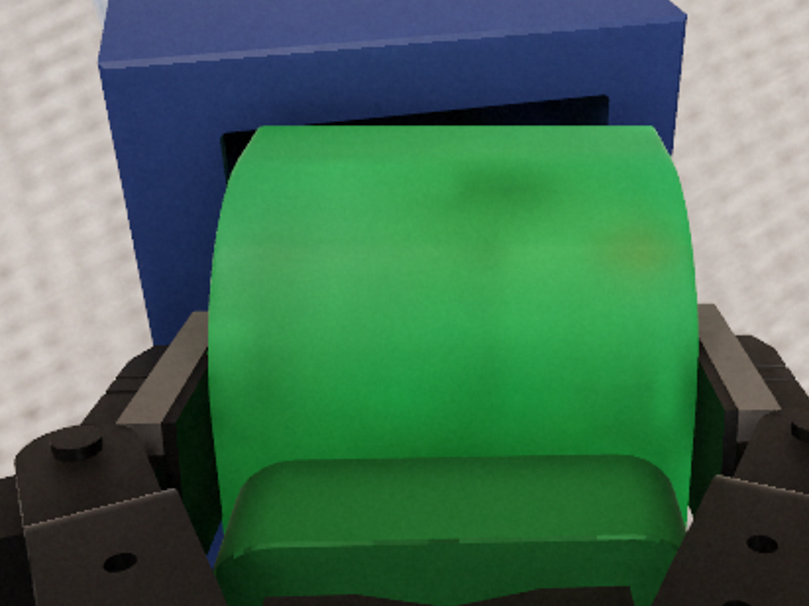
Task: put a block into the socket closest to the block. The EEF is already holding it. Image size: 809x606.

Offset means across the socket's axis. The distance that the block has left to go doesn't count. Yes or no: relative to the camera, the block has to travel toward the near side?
No
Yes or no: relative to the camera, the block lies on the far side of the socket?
No
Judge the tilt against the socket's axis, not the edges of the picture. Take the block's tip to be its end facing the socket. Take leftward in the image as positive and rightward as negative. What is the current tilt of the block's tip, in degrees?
-10°
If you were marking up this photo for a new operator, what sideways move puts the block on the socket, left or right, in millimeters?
Left, 3 mm
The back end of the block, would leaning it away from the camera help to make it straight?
Yes
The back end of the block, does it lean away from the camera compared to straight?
No
